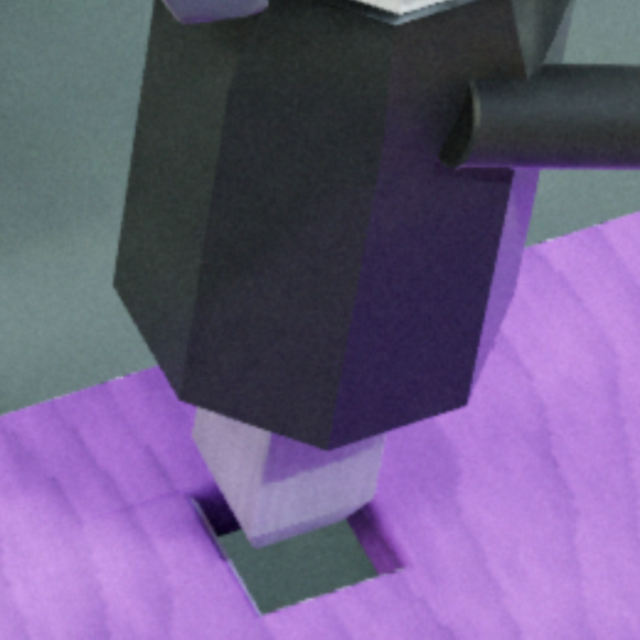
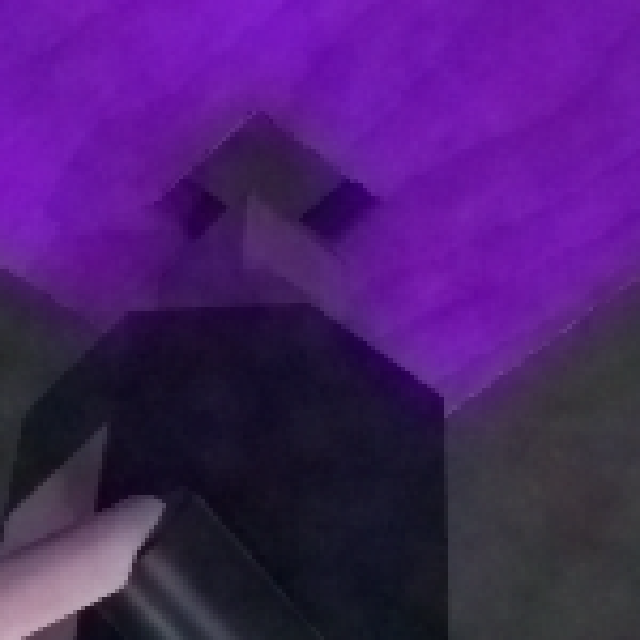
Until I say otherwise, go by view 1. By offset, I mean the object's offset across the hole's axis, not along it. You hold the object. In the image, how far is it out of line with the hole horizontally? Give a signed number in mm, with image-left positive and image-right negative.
+1.8 mm

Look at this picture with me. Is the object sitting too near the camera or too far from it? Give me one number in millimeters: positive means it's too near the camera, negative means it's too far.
-1.1 mm

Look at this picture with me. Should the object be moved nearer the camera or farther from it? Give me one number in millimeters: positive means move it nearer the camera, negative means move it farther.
+1.1 mm

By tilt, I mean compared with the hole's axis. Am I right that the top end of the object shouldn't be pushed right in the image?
Yes

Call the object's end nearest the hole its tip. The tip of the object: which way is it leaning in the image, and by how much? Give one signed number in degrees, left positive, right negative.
4°

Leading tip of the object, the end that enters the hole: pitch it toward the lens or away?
Toward the lens

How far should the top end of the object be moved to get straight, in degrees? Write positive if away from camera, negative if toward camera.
+2°
